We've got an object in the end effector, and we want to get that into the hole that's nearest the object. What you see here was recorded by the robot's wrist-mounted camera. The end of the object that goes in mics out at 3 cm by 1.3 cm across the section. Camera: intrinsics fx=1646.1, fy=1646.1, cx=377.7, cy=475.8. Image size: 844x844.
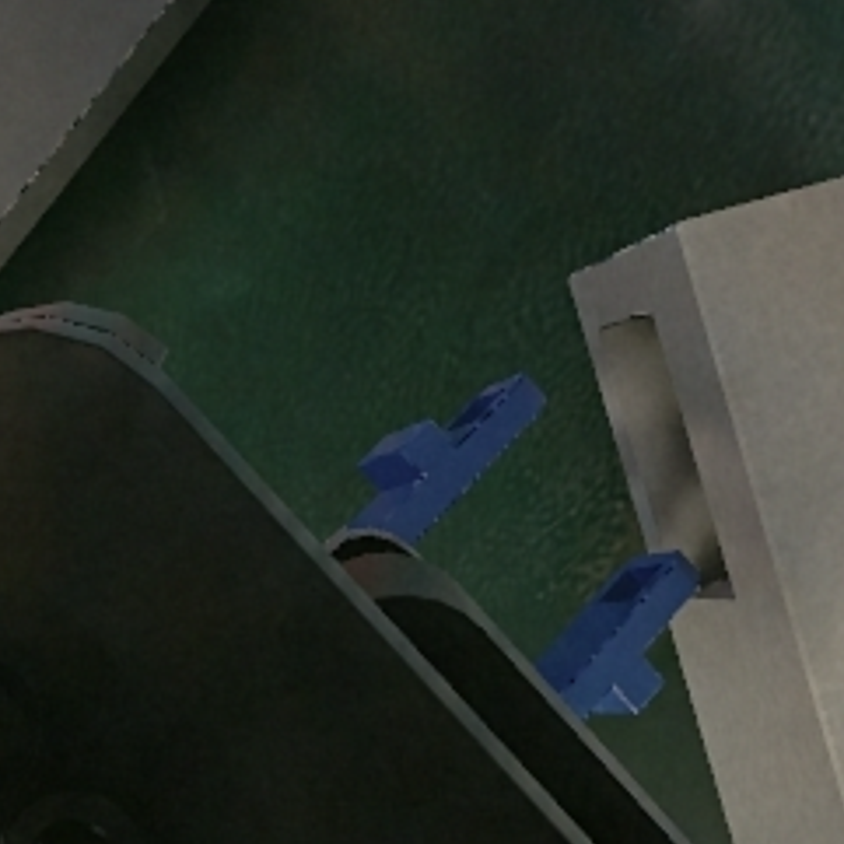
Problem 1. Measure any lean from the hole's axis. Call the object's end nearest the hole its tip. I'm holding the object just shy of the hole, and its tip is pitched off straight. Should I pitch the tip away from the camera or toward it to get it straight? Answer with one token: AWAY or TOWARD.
TOWARD

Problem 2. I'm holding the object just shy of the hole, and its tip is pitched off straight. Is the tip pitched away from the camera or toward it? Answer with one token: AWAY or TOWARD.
AWAY

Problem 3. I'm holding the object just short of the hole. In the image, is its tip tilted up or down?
Up

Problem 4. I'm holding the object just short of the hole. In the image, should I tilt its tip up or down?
Down
